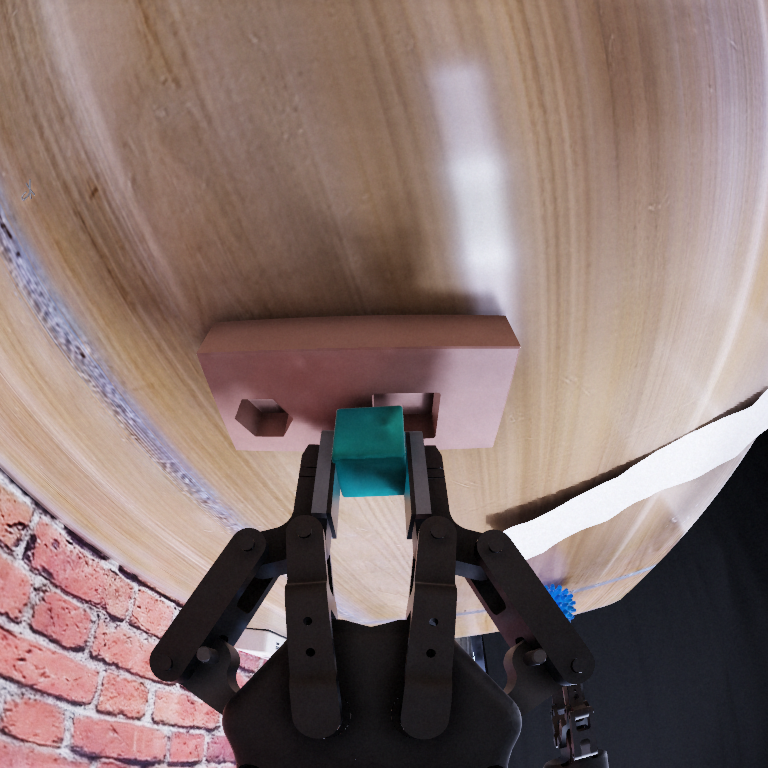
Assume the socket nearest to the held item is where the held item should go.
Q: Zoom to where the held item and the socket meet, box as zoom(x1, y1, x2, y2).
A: zoom(260, 270, 500, 510)
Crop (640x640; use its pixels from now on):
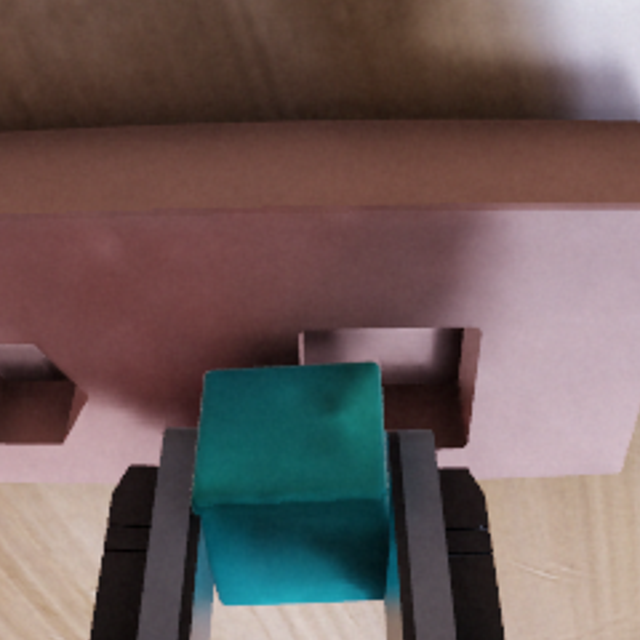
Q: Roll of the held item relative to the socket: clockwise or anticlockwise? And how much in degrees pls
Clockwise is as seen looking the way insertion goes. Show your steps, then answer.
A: Across its leading end, its midline runs from (216, 426) to (383, 417)
Matched to the socket, that would run from (215, 422) to (383, 420)
So it's rolled about 3° anticlockwise
=> anticlockwise, 3 degrees
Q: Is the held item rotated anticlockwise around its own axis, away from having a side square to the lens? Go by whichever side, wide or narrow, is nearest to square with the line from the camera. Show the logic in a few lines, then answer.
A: Across its leading end, its midline runs from (216, 426) to (383, 417)
Square to the camera, that would run from (215, 420) to (383, 423)
So it's rolled about 6° anticlockwise
=> yes
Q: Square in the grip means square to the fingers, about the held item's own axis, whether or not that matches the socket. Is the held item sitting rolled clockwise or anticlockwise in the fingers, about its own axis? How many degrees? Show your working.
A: Across its leading end, its midline runs from (216, 426) to (383, 417)
Square in the fingers, that would run from (215, 421) to (383, 422)
So it's rolled about 5° anticlockwise
=> anticlockwise, 5 degrees
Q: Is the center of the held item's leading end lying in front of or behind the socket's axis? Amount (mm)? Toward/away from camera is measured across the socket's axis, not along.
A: behind, 1.7 mm
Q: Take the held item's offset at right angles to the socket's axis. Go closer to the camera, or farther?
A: Closer.
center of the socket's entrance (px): (388, 393)
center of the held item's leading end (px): (299, 422)
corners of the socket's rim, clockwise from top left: (298, 330), (482, 326), (467, 448), (304, 452)
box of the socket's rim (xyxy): [298, 326, 482, 452]
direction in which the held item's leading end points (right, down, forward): [-0.01, -0.66, 0.75]
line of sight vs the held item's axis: 48 degrees
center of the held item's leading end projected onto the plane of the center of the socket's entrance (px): (299, 403)
